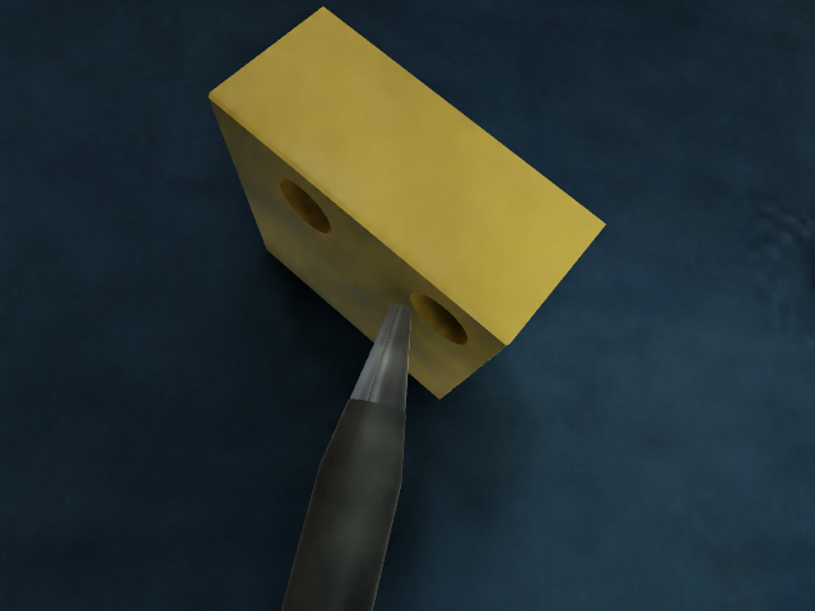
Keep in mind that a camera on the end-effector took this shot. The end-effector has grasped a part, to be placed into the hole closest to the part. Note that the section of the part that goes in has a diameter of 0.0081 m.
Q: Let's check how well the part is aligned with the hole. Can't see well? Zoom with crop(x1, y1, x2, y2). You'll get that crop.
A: crop(170, 200, 580, 610)
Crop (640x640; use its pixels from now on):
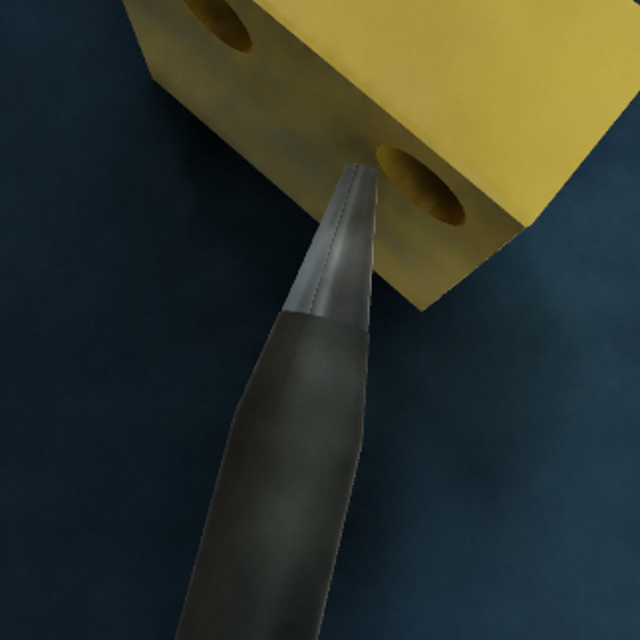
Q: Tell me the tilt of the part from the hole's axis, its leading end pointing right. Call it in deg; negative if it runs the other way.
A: -27
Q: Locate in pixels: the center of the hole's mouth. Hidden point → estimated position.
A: (420, 186)
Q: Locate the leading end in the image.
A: (362, 169)
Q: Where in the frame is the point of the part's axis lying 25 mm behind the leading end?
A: (284, 485)
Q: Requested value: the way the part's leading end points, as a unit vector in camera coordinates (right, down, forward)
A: [0.22, -0.92, 0.32]
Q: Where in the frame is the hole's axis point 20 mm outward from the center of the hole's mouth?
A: (253, 375)
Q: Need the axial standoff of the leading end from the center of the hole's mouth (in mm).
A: 2.0 mm
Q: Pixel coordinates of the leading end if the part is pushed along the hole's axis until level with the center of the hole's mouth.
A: (377, 152)
